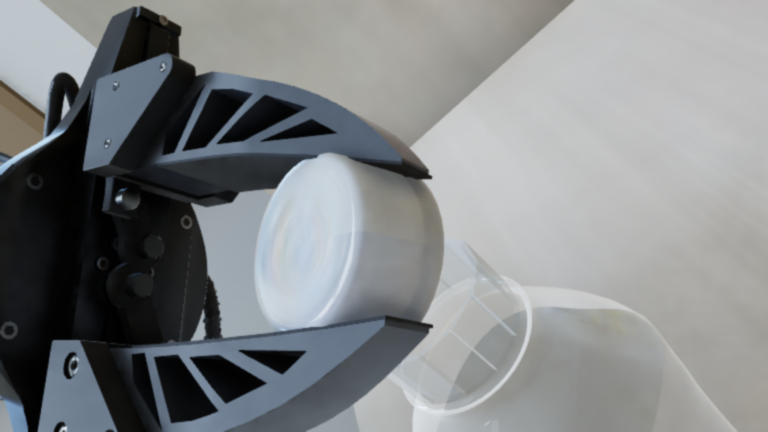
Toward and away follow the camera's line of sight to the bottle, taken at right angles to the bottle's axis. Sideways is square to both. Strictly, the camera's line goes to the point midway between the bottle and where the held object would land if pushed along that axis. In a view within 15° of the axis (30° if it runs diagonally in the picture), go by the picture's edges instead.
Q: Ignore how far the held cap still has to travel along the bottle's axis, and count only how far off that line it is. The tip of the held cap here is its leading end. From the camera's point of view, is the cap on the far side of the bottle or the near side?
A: The near side
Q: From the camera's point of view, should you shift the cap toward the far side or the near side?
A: The far side
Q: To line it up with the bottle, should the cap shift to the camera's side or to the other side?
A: the other side
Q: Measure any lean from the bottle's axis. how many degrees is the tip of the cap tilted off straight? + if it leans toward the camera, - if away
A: -12°
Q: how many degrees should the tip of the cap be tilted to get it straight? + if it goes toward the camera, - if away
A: +12°
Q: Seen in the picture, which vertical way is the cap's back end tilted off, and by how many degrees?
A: Down, 22°
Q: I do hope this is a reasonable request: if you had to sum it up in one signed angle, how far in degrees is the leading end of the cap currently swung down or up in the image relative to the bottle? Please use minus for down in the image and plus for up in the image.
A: +22°
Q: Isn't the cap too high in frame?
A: Yes
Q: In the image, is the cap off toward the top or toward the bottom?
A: Top
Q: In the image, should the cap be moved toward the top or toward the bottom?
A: Bottom
